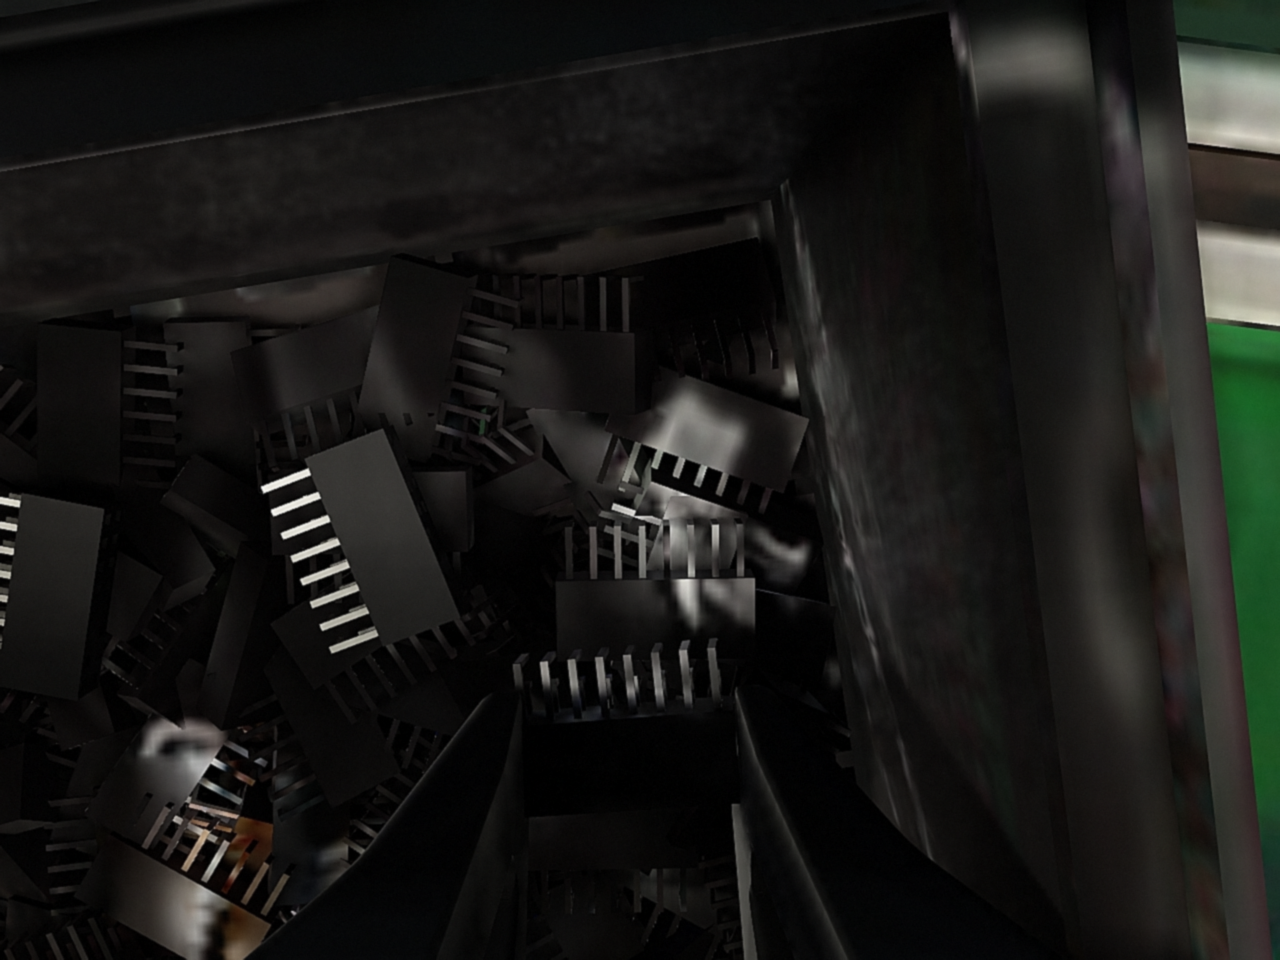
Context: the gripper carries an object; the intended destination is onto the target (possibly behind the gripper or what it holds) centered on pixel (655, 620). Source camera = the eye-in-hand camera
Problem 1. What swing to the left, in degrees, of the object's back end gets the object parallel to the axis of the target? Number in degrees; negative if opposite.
-6
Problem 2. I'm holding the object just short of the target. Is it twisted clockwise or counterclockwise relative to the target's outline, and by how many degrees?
Counterclockwise, 5 degrees.
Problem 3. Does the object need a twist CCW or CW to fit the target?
It needs a 5° twist CW.
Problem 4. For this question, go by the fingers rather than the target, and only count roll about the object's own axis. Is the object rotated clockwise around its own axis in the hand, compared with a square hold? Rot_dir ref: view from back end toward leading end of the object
No
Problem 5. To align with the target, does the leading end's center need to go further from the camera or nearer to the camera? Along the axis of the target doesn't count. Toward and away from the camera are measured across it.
Nearer
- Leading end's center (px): (626, 719)
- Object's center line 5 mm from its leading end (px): (619, 735)
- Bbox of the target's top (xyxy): [554, 577, 756, 662]
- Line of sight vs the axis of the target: 14 degrees
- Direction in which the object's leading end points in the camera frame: [0.11, -0.09, 0.99]
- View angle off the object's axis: 18 degrees
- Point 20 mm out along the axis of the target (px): (658, 674)
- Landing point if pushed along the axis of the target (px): (628, 678)
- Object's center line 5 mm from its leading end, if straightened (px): (625, 737)
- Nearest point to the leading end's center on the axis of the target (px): (657, 654)
